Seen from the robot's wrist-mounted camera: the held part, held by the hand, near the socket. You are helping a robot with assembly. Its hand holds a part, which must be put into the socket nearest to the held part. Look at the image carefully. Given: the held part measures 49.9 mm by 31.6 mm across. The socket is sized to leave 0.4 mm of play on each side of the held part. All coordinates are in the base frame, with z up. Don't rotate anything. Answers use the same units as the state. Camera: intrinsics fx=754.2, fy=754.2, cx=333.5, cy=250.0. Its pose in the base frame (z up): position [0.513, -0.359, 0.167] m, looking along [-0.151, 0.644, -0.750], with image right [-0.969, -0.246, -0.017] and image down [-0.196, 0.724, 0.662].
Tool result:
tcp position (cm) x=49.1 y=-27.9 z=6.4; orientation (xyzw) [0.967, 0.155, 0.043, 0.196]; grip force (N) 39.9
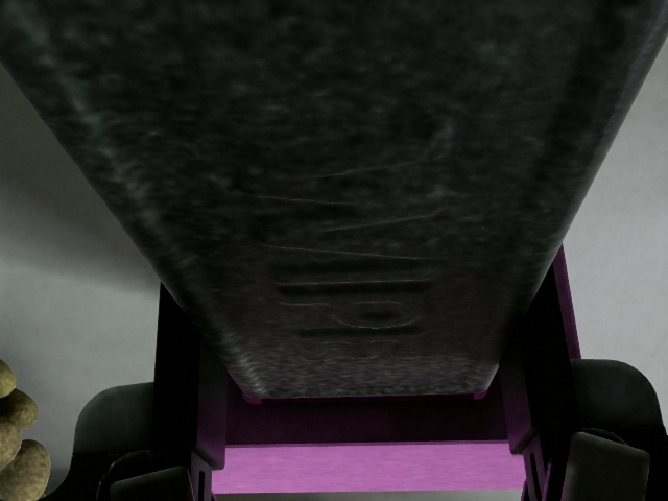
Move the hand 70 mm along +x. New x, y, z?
x=56.1 y=-27.9 z=6.4
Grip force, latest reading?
39.9 N
